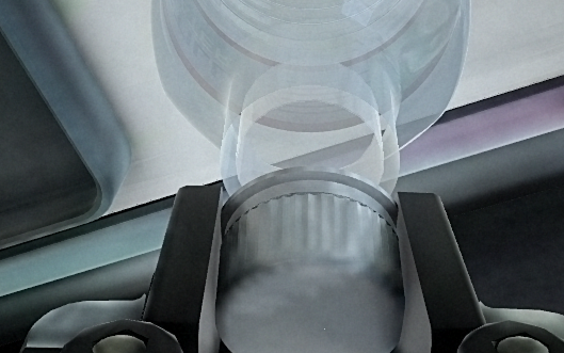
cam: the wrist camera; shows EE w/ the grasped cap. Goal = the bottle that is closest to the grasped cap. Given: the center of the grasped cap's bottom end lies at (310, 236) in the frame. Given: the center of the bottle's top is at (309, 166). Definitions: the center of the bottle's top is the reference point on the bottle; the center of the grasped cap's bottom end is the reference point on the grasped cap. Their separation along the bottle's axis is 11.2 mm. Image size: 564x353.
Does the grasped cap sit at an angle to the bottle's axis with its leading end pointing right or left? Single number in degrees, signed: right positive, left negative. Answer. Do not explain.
-1

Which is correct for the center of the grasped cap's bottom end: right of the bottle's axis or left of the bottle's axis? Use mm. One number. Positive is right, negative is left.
0.2

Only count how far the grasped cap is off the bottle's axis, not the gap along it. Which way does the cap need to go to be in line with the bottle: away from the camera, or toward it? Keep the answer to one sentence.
It needs to go toward the camera.

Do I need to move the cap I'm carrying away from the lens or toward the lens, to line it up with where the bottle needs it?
I need to move it toward the lens.

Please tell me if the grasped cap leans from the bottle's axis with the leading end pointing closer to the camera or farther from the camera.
Closer
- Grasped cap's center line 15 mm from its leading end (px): (311, 317)
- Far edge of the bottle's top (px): (309, 226)
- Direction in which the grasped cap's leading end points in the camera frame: [0.00, -0.71, 0.70]
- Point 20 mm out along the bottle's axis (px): (308, 248)
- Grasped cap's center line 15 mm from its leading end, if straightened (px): (309, 306)
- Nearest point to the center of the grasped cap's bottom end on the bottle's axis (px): (309, 209)
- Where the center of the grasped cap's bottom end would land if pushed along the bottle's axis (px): (310, 192)
